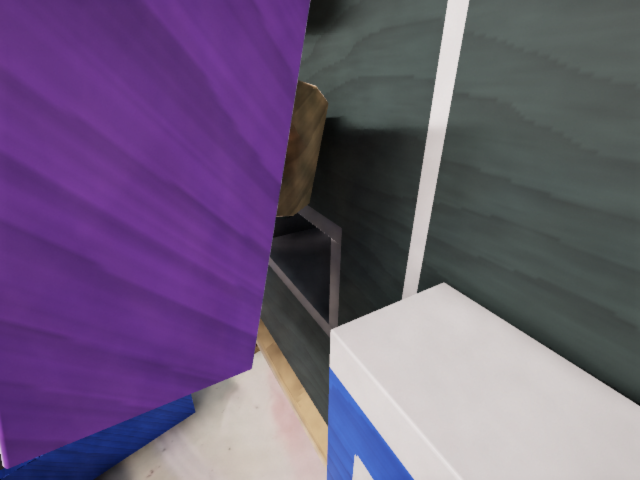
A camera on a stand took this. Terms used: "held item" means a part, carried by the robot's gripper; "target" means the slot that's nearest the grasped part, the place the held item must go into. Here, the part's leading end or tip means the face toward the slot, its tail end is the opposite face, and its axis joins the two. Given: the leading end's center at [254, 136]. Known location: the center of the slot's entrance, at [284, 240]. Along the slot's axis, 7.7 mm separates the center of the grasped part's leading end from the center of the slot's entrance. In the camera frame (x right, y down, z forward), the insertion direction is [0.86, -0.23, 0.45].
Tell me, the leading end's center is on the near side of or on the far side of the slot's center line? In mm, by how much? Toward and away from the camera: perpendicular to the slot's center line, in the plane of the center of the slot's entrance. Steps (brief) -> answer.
Leading end at [254, 136], slot at [284, 240]
Gap along the axis ≈ 7.7 mm
Pushed straight in, it lands at [291, 132]
Its miss has a component of 27.0 px to the near side
Scale that way ≈ 1.73 px/mm
Offset = 27.0 / 1.73 = 15.6 mm
Final answer: 15.6 mm to the near side
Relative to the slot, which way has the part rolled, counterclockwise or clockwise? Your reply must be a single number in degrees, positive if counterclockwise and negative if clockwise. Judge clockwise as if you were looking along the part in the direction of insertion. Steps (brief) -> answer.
Across its leading end, its midline runs from [249, 178] to [260, 89]
Matched to the slot, that would run from [249, 178] to [260, 89]
So it's rolled about 0°
Final answer: 0
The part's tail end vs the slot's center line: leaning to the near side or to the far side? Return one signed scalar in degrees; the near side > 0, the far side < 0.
+15
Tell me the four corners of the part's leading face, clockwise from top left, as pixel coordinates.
[213, 83], [333, 98], [311, 208], [207, 158]
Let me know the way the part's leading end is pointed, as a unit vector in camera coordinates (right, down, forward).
[0.73, -0.09, 0.68]
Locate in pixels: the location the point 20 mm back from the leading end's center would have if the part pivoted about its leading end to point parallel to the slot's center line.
[136, 147]
